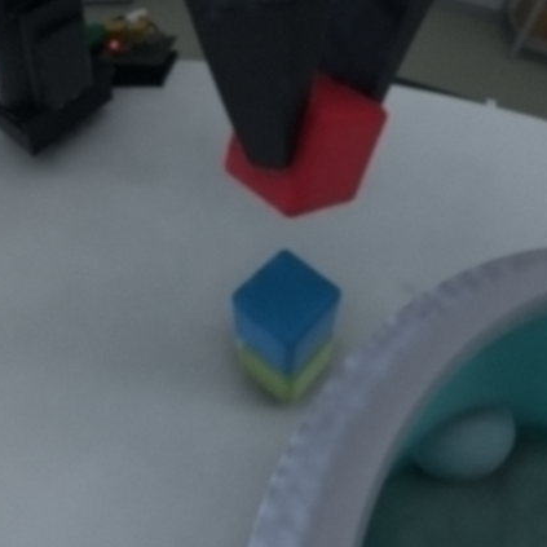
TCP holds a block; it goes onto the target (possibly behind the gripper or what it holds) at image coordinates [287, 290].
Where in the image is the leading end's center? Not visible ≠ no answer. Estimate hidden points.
(287, 188)
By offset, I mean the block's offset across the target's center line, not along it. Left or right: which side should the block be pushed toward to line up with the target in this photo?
right
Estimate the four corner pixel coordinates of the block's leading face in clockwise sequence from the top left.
(219, 172), (288, 160), (355, 204), (288, 224)
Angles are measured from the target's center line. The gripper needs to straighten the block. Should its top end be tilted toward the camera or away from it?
toward
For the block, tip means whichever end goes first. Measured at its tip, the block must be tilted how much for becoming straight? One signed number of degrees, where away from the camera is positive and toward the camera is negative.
+20°
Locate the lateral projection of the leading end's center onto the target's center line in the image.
(294, 202)
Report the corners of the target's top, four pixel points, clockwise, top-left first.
(229, 293), (285, 244), (343, 288), (290, 343)
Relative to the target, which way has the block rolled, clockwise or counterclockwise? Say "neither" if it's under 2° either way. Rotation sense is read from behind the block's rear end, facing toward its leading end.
Clockwise
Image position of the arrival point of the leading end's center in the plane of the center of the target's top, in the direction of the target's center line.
(281, 278)
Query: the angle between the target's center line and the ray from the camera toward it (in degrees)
33
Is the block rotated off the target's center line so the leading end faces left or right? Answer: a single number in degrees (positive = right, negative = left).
-10
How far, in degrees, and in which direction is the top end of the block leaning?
10° to the right
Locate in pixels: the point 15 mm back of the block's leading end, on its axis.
(306, 131)
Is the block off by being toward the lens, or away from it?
Away from the lens, 4 mm.
